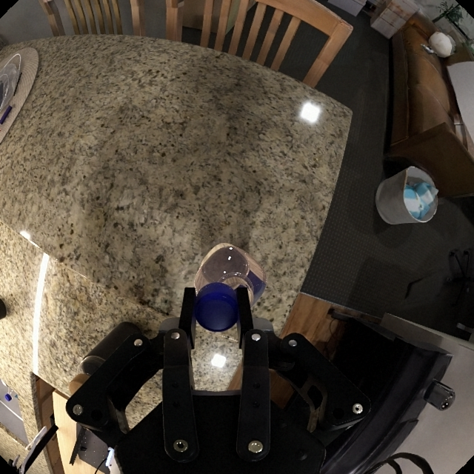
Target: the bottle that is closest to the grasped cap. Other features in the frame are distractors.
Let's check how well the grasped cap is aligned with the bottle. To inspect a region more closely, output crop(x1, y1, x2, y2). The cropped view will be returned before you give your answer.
crop(150, 250, 260, 360)
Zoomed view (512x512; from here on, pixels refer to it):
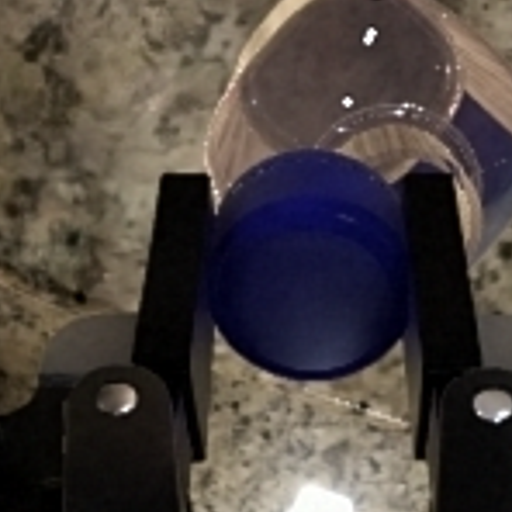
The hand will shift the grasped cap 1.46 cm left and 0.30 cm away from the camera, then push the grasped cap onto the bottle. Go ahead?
No. That move goes the wrong way. Tilt the grasped cap's tail end 2.7 degrees right and 7.4 degrees toward the camera, pivoting on its leading end. Shift the grasped cap 1.46 cm right and 0.30 cm away from the camera. Then slide it straight on.
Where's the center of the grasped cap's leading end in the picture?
(311, 240)
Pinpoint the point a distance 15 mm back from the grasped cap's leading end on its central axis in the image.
(311, 285)
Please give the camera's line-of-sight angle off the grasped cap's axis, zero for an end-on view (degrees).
24.8 degrees
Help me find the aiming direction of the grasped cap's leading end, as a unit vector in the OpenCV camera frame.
[-0.08, -0.14, 0.99]
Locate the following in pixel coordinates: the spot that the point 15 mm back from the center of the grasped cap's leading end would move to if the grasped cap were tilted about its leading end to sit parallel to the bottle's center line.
(313, 272)
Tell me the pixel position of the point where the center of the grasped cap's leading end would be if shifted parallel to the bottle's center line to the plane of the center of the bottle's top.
(310, 226)
